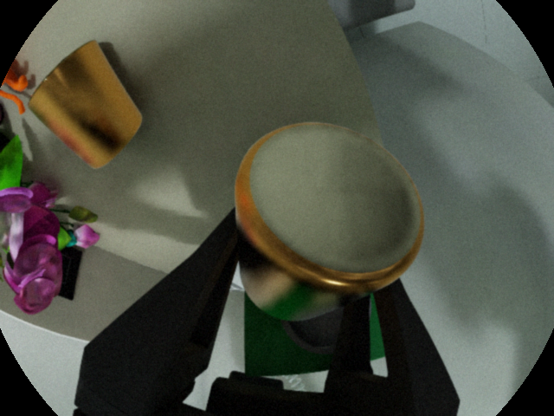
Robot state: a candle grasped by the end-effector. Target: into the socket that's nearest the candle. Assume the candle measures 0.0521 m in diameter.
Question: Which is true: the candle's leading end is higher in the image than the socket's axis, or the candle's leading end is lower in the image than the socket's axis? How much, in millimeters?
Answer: 16.2 mm higher

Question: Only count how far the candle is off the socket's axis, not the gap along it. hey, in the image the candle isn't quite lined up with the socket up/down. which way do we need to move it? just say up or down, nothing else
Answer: down

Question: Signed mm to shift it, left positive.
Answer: -27.0 mm

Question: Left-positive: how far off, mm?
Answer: 27.0 mm

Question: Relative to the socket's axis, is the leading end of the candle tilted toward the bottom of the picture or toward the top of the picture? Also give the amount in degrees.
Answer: 1° up

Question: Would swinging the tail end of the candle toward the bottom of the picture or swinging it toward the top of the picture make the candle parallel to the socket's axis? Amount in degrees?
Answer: 1° up

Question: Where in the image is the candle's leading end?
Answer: (294, 266)

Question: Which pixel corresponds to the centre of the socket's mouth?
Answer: (328, 305)

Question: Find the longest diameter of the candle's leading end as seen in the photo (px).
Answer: 107

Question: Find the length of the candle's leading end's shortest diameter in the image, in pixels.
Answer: 101

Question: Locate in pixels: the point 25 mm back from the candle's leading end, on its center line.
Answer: (307, 246)

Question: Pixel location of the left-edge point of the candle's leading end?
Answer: (239, 264)

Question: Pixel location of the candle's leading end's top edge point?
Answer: (293, 218)

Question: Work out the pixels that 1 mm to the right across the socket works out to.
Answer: 1.5

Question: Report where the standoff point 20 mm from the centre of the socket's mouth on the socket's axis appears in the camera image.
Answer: (341, 300)

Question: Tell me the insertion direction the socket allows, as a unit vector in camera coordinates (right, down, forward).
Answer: [-0.11, 0.55, 0.83]

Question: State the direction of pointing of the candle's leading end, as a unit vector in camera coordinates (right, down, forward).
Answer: [-0.10, 0.54, 0.84]

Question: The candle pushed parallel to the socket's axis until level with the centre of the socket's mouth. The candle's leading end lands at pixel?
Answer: (285, 281)

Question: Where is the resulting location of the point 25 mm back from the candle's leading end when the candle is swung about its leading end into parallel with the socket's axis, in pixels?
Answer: (307, 246)

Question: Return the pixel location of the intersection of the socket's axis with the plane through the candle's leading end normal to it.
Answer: (350, 297)
